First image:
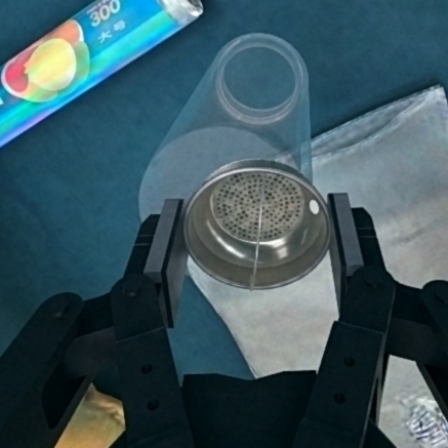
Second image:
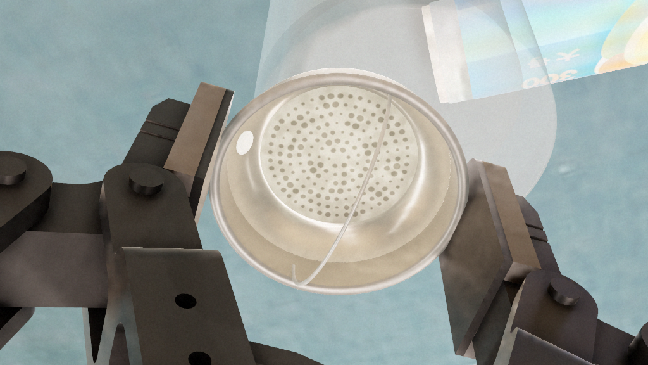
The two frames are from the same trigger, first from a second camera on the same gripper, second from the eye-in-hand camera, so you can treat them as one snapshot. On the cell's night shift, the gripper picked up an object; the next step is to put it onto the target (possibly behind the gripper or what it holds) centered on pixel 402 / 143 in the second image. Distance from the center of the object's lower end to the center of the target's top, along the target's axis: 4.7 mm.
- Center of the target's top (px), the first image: (225, 208)
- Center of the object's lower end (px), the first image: (258, 204)
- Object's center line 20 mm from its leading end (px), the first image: (256, 241)
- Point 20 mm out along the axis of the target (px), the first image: (217, 238)
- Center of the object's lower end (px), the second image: (338, 157)
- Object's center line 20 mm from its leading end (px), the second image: (337, 208)
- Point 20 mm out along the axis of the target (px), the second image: (407, 203)
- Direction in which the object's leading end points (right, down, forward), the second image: [0.03, -0.52, 0.85]
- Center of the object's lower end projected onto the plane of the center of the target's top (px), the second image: (339, 144)
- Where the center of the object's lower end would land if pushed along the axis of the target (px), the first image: (259, 197)
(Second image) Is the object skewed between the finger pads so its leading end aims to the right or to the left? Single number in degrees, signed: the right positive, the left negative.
-0.5
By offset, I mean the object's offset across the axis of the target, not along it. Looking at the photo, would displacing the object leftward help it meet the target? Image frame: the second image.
No
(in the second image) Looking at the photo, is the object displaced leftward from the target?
Yes
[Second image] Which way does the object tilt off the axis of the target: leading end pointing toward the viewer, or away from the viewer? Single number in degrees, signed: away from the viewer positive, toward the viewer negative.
8.5
